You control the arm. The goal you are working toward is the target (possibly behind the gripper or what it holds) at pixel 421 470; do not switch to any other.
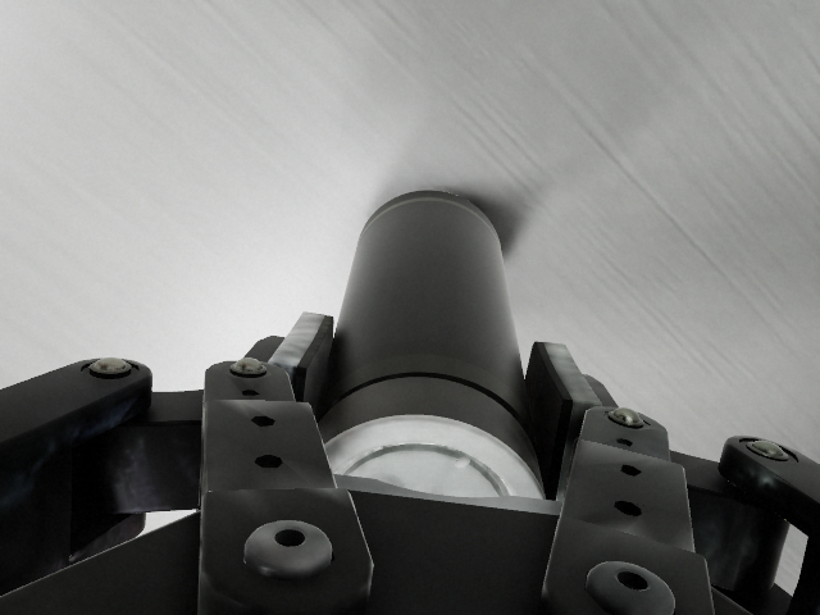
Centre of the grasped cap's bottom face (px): [419, 484]
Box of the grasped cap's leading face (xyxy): [300, 377, 539, 579]
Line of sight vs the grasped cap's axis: 35°
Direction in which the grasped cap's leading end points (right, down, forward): [0.04, -0.36, 0.93]
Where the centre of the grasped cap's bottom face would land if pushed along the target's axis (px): [419, 472]
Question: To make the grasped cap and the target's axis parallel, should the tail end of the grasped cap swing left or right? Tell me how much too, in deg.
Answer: Right, 1°
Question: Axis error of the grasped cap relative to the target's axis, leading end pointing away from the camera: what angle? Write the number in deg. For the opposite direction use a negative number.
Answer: 7
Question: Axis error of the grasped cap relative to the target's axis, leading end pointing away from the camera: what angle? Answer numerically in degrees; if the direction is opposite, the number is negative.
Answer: 7
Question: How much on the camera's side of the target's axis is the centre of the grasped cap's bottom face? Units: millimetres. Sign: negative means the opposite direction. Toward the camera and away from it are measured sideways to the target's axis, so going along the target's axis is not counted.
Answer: -0.5
